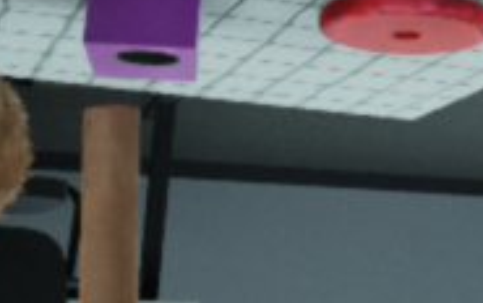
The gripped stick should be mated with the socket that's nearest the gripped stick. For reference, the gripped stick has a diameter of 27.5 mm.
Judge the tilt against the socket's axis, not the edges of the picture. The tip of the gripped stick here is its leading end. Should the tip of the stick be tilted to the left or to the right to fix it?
The tip should be tilted to the right.

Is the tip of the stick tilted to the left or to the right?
The tip is tilted to the left.

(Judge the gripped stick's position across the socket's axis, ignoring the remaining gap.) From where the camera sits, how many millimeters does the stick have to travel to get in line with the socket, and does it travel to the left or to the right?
15.3 mm, to the right

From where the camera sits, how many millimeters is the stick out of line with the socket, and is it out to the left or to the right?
15.3 mm, to the left
